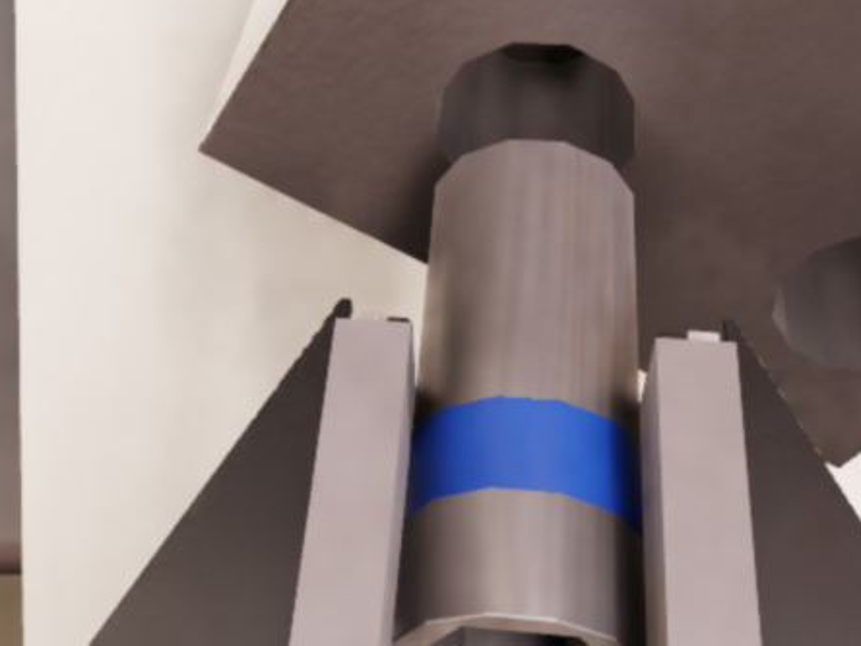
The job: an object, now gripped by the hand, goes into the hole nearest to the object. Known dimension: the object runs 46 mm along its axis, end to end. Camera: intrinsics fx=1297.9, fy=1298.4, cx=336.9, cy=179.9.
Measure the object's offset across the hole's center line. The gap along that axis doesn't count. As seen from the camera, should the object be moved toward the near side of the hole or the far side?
near

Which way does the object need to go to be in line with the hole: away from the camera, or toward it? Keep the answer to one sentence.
It needs to go toward the camera.

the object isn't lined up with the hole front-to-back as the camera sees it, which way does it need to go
forward, toward the camera

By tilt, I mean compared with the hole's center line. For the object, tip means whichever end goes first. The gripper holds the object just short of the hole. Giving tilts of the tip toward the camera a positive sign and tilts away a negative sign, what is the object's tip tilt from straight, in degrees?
+10°
